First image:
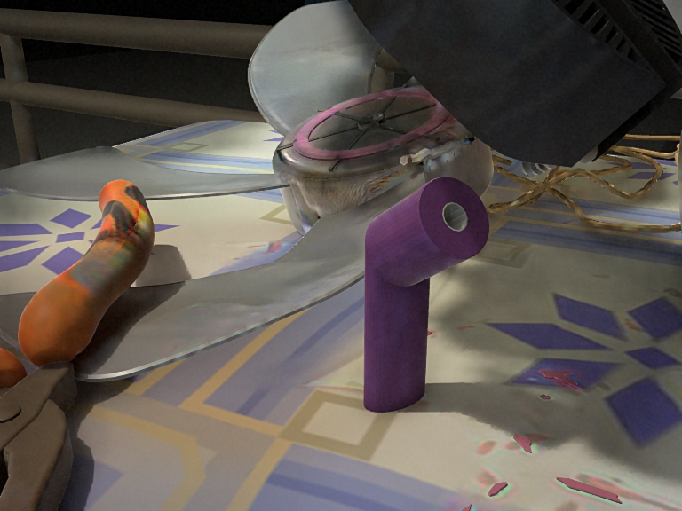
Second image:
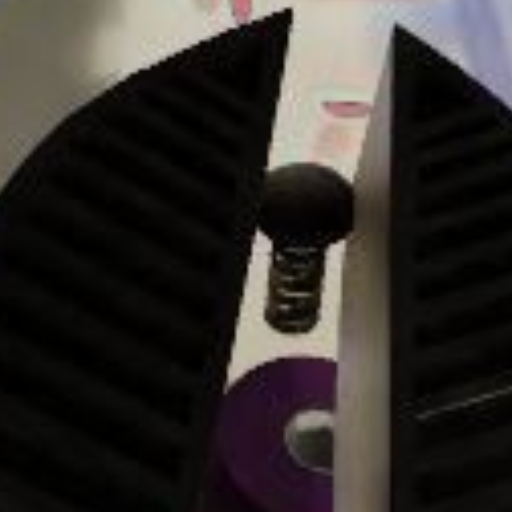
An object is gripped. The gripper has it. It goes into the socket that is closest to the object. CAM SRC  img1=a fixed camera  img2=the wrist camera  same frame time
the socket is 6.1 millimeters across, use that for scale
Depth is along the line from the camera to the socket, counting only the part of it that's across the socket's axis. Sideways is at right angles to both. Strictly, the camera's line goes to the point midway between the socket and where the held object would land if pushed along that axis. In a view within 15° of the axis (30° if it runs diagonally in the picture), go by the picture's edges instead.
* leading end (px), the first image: (521, 171)
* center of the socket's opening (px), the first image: (455, 216)
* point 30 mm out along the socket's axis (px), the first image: (553, 161)
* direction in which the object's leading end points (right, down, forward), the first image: [-0.62, 0.31, 0.72]
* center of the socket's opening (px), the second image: (322, 440)
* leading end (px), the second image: (290, 331)
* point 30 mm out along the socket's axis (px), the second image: (427, 204)
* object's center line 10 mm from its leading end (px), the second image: (300, 243)
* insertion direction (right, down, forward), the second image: [-0.33, 0.77, 0.55]
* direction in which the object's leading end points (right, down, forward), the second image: [-0.14, 0.81, 0.57]
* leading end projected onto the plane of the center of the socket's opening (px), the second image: (239, 452)
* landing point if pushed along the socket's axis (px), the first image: (474, 199)
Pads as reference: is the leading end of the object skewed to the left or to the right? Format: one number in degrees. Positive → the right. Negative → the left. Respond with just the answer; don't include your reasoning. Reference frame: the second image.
4
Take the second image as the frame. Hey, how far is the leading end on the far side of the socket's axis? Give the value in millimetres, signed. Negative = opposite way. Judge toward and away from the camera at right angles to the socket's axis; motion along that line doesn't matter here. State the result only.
-5
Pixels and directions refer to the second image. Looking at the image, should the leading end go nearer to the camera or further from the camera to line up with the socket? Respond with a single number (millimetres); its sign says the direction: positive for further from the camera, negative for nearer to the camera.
5
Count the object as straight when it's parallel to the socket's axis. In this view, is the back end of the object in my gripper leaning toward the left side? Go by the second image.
Yes
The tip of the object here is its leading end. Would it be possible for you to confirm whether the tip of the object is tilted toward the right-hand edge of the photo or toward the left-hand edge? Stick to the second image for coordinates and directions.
It is tilted toward the right-hand edge.
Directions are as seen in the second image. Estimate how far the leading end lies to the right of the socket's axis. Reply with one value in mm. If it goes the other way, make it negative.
-6
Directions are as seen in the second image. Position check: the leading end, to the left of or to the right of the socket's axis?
left
